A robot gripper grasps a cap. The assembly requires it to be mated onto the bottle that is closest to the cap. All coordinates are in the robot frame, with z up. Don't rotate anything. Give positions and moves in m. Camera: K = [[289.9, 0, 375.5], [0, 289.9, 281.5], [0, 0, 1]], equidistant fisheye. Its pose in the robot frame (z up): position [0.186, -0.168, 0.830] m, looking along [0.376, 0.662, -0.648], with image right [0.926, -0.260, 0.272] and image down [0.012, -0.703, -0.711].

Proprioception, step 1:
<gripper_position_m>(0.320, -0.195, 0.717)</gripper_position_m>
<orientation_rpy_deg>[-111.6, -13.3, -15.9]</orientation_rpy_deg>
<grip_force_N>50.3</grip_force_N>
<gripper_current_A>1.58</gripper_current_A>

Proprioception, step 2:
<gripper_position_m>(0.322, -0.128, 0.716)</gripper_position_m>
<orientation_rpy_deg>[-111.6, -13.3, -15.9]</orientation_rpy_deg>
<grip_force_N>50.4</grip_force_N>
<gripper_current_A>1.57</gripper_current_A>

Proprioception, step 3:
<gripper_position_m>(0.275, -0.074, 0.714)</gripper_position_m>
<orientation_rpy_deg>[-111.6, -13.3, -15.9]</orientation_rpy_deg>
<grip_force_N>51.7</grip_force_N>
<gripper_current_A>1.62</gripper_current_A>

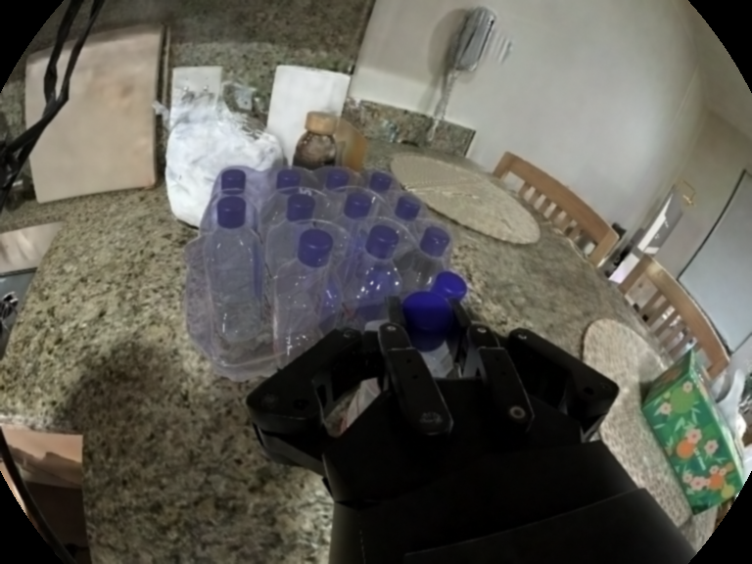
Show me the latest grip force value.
51.7 N
